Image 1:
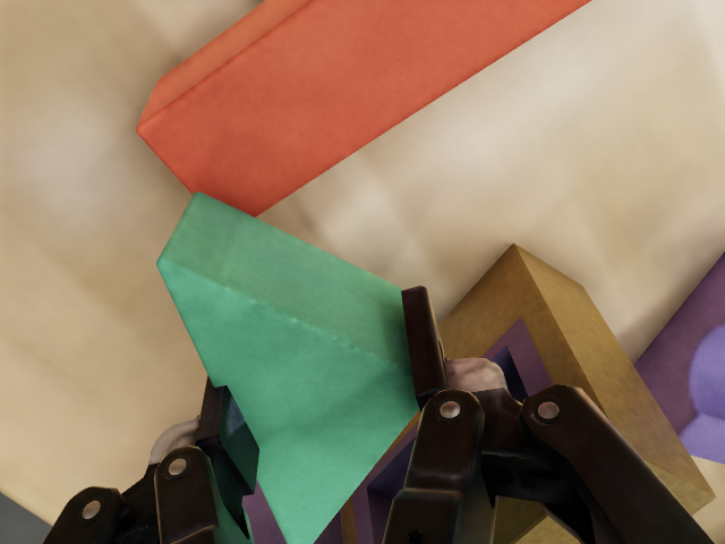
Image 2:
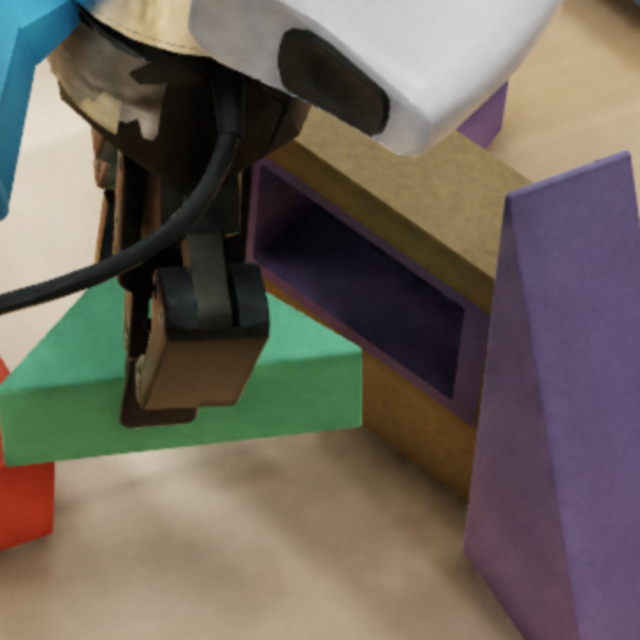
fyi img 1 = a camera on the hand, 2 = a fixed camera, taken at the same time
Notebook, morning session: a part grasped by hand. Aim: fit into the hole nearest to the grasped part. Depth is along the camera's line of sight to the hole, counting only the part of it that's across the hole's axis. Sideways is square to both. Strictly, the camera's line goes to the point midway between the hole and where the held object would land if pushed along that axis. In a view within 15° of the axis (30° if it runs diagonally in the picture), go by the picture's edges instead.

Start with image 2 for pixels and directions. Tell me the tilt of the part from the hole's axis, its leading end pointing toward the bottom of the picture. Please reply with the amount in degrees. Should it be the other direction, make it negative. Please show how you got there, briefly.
Leading end at (256, 321)
50 mm back along its center line: (149, 443)
If it were straight, that would be at (134, 419)
The difference has a component of 28.3 px toward the bottom of the picture
At about 3.64 px/mm, that's 28.3 / 3.64 = 7.8 mm
Its back end leans asin(7.8 / 50) = 9° that way, so its leading end points toward the top of the picture
=> -9

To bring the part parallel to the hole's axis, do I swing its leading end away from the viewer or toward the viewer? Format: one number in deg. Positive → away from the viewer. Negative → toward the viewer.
4

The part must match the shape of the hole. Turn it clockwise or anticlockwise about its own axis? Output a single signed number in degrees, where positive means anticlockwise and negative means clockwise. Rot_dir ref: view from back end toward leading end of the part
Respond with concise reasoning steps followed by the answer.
Across its leading end, its midline runs from (151, 259) to (364, 385)
Matched to the hole, that would run from (151, 260) to (364, 384)
So it's rolled about 0°
=> 0
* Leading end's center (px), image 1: (364, 431)
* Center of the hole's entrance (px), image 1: (443, 466)
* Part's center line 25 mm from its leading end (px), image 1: (285, 397)
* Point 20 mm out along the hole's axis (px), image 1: (393, 445)
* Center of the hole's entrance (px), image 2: (356, 282)
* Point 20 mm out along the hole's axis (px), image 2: (309, 319)
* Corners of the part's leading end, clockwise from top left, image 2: (148, 220), (364, 346), (364, 423), (153, 298)
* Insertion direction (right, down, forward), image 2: [0.70, -0.54, 0.47]
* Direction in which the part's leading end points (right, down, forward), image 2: [0.62, -0.67, 0.41]
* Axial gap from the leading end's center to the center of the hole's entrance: 35.9 mm
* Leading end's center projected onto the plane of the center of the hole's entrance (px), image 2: (341, 254)
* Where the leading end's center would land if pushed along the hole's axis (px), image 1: (460, 473)

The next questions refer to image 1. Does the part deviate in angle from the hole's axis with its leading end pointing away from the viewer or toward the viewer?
Toward

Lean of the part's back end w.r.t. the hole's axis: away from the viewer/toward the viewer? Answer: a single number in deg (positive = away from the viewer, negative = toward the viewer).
10
